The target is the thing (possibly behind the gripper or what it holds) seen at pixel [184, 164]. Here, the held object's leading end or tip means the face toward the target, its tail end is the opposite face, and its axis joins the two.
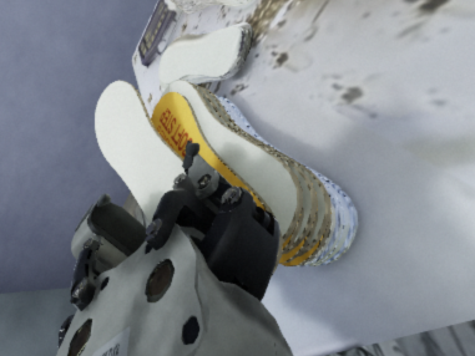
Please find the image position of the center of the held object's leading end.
(137, 151)

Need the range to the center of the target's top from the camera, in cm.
20.8 cm

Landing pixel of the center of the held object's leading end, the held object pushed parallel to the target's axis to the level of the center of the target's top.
(167, 156)

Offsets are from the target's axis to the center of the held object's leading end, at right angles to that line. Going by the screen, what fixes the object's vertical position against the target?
Bring it lower

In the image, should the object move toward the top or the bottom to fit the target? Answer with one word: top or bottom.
bottom

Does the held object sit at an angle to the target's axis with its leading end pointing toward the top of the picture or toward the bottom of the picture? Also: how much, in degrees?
Up, 1 degree

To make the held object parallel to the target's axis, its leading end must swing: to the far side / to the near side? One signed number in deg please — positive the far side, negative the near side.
-16

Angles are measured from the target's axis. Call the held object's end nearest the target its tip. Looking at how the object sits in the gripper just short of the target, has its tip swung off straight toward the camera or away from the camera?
Its tip has swung 16° away from the camera.

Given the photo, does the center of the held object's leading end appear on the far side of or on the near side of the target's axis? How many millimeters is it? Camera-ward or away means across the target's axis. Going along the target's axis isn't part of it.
Far side, 30.5 mm

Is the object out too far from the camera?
Yes
